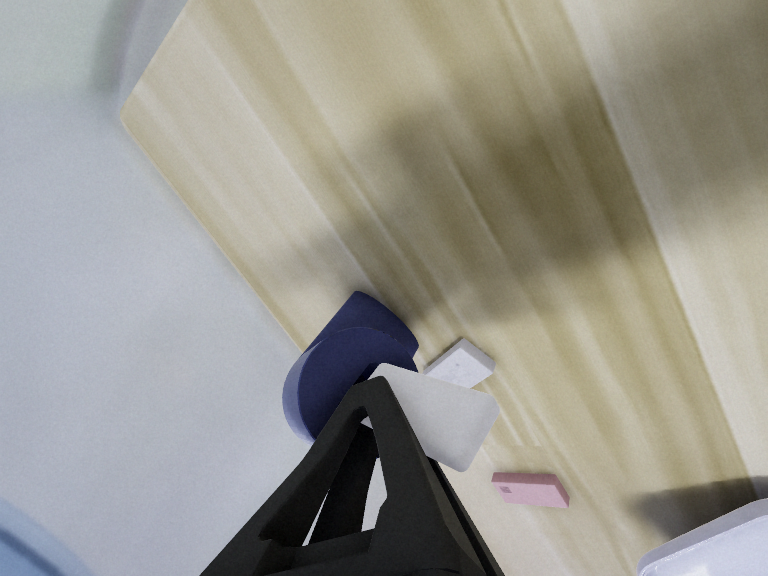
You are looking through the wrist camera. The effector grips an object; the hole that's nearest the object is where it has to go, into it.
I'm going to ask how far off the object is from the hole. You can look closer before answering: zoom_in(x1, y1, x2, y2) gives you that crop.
zoom_in(320, 280, 530, 490)
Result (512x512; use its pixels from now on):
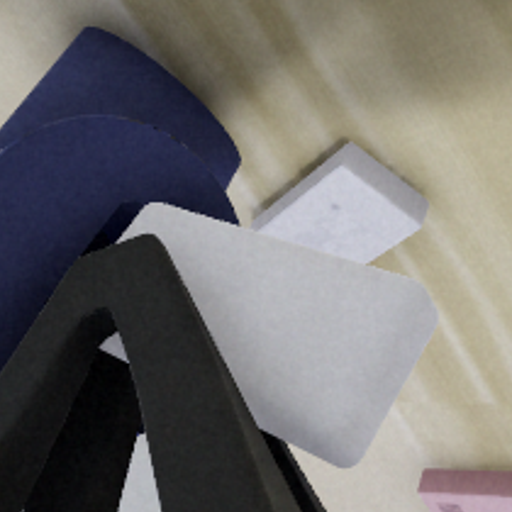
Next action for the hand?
Tilt the object's tail end 20 degrees up in the image and 20 degrees toward the camera, pivoting on its leading end. Then guide it straight in.
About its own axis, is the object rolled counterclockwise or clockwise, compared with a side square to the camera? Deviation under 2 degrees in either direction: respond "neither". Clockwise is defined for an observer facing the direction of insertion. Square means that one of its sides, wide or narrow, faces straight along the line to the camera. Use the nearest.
clockwise
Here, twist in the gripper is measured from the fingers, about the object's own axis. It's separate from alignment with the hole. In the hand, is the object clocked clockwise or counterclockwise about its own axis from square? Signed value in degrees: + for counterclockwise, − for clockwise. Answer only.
-1
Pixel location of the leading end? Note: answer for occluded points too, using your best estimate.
(115, 267)
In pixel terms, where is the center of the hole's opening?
(105, 270)
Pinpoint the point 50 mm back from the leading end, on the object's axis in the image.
(376, 369)
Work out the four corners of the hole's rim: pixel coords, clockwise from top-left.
(129, 192), (171, 230), (81, 353), (35, 313)
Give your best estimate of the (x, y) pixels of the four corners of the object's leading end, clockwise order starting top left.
(147, 194), (170, 227), (83, 342), (55, 311)
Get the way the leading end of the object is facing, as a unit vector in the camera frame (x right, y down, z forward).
[-0.66, -0.06, 0.75]
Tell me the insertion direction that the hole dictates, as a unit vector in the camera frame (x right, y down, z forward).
[-0.35, 0.27, 0.90]
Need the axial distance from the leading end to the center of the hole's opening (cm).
0.63 cm
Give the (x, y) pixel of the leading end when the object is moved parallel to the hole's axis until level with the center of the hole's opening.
(103, 269)
